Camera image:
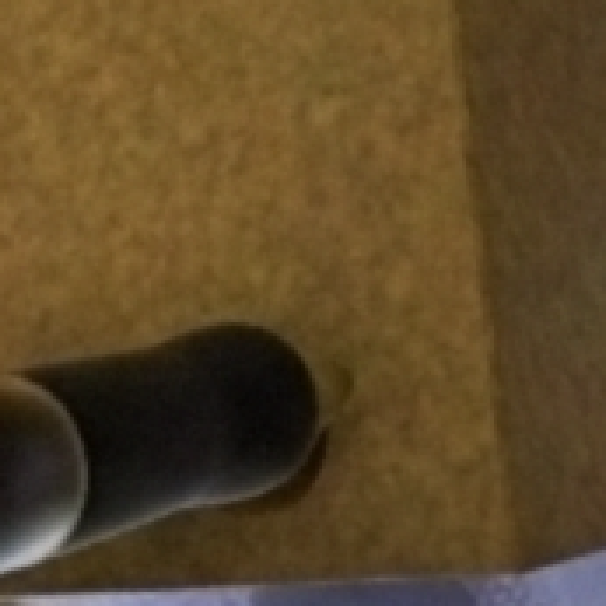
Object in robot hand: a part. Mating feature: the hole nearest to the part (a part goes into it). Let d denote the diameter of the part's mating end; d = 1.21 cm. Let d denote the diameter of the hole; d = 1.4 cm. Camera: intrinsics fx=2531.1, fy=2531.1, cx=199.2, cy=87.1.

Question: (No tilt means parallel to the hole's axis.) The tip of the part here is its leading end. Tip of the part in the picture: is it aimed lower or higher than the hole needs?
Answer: higher
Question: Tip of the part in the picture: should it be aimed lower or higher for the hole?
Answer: lower
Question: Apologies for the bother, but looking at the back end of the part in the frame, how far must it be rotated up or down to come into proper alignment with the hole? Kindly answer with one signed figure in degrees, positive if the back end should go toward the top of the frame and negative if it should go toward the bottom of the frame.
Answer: +3°
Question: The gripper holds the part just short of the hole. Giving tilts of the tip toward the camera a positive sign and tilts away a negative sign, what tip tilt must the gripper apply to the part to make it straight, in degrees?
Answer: +3°
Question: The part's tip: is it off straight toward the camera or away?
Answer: Away, by 3°.
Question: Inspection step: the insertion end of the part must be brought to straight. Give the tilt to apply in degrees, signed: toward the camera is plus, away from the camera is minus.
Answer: 3°
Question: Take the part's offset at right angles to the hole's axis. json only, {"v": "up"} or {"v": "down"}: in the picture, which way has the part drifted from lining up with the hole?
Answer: {"v": "up"}
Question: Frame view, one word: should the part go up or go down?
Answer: down
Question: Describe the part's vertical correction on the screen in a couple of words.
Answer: Move it down
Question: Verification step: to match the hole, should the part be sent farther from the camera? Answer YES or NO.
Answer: YES
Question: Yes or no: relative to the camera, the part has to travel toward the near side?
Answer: No
